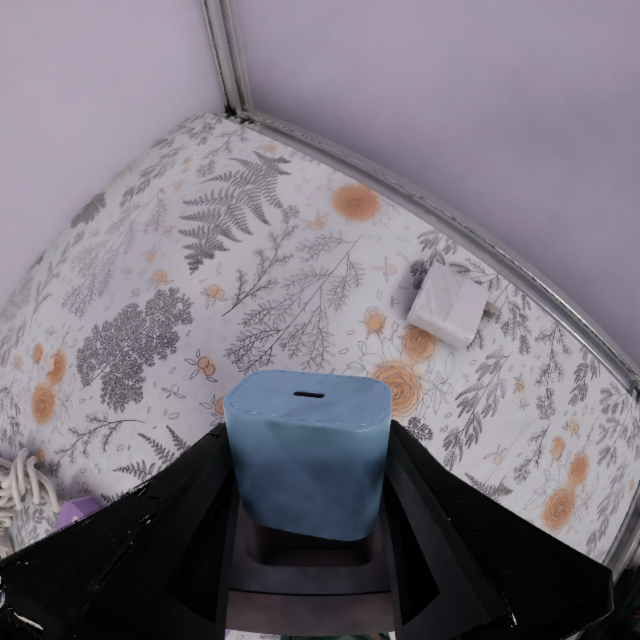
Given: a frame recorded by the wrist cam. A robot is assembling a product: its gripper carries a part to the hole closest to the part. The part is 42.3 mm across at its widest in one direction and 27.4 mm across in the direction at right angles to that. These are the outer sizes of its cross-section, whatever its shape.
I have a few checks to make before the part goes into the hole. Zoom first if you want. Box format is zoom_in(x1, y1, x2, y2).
zoom_in(160, 320, 440, 600)
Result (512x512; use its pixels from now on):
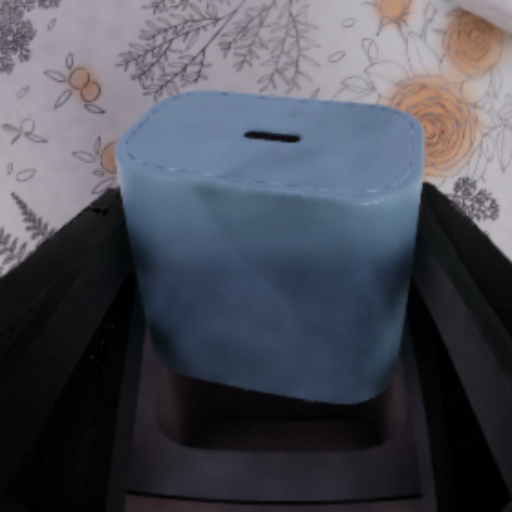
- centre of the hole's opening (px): [279, 389]
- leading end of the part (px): [280, 386]
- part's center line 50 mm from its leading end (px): [273, 179]
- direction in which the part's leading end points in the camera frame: [0.01, 0.97, 0.26]
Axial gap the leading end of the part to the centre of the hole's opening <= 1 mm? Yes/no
yes
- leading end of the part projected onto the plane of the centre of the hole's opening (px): [280, 389]
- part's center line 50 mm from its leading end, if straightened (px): [271, 163]
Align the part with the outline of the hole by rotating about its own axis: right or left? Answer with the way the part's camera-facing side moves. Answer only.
right
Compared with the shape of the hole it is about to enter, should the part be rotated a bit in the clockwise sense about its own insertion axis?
No
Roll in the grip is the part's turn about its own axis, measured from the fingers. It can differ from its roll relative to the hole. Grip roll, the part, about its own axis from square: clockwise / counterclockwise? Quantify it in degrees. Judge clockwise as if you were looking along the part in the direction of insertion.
clockwise, 13°
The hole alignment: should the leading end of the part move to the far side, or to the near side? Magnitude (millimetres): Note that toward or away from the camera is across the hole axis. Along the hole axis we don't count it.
0 mm
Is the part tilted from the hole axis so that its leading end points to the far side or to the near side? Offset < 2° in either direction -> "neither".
far side
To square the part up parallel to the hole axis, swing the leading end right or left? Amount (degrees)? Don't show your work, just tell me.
0°
